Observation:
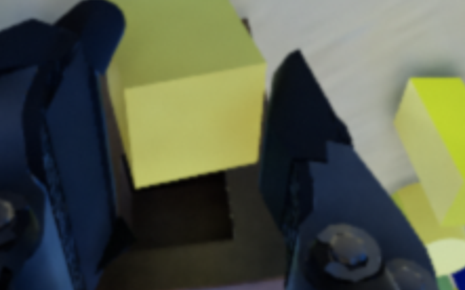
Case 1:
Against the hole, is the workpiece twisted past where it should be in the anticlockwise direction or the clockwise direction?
anticlockwise
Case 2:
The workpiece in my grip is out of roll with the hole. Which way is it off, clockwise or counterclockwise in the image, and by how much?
Counterclockwise, by 12°.
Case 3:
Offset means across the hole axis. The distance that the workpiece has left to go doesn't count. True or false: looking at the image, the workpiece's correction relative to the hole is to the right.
False
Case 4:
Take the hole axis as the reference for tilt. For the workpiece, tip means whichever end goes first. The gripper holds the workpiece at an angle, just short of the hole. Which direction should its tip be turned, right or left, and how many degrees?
Right, 7 degrees
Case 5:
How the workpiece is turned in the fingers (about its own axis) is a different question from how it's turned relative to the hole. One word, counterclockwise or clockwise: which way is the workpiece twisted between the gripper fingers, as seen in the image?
counterclockwise
